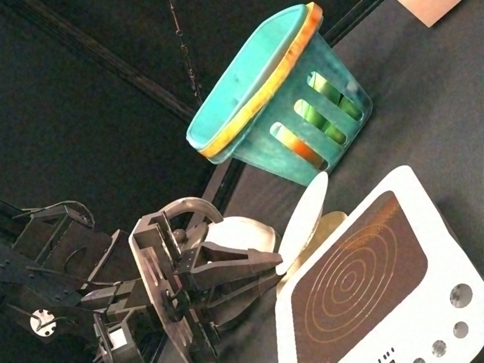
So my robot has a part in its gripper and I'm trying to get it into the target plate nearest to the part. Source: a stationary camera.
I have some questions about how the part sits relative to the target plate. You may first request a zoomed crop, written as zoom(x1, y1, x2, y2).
zoom(200, 110, 430, 340)
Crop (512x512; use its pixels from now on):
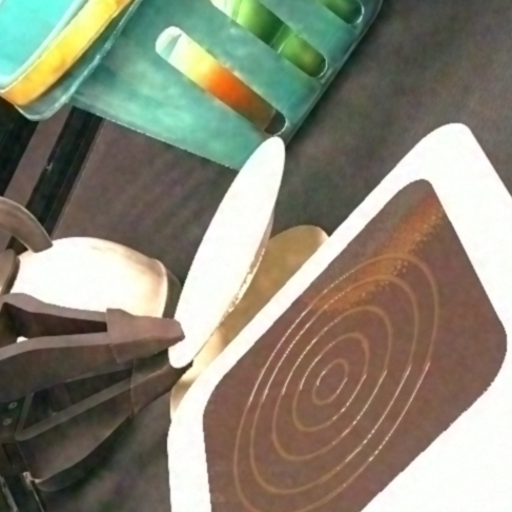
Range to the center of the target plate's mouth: 53.1 cm
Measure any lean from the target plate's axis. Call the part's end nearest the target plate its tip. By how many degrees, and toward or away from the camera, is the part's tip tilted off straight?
9 degrees, toward the camera.
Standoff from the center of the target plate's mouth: 17 mm
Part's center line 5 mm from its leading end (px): (233, 255)
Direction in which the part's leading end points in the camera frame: [0.91, 0.42, 0.09]
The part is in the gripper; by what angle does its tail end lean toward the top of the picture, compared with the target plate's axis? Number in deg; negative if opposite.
-10
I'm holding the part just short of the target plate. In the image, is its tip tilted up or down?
Up
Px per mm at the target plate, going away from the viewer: 1.0
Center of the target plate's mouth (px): (247, 330)
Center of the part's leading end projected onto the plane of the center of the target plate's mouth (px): (277, 282)
